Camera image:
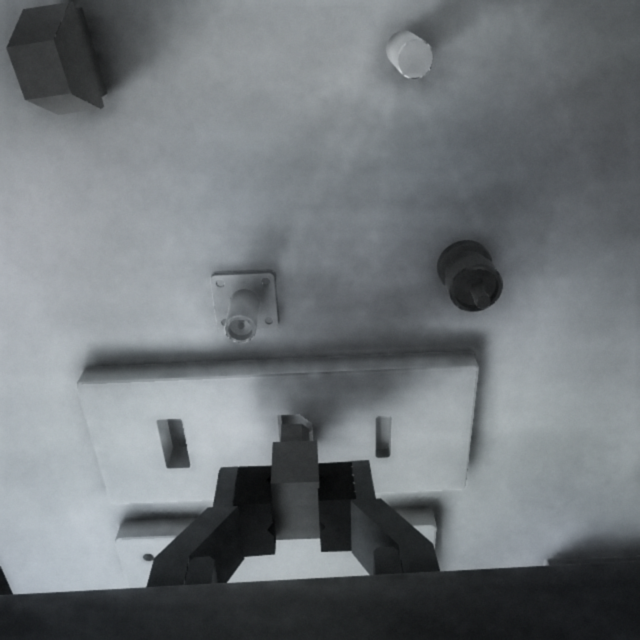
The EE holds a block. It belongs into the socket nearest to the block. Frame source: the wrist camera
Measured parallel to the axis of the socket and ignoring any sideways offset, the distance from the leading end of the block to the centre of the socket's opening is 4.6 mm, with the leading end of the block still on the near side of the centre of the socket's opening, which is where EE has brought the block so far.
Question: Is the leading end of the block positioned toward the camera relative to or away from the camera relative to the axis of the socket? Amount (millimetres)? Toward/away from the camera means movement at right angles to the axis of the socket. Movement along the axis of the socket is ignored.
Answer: 1.5 mm toward

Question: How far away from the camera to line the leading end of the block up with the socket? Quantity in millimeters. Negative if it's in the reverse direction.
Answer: 1.5

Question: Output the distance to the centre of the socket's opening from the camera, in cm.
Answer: 19.3 cm

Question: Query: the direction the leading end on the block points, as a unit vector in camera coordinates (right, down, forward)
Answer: [-0.04, -0.50, 0.87]

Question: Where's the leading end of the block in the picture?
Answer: (295, 445)

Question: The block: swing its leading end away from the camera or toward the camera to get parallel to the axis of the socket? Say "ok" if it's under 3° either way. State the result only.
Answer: ok

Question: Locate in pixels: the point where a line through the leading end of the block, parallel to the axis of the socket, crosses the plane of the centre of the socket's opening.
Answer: (296, 435)

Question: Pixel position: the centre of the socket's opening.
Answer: (296, 439)

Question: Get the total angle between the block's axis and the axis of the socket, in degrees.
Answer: 1
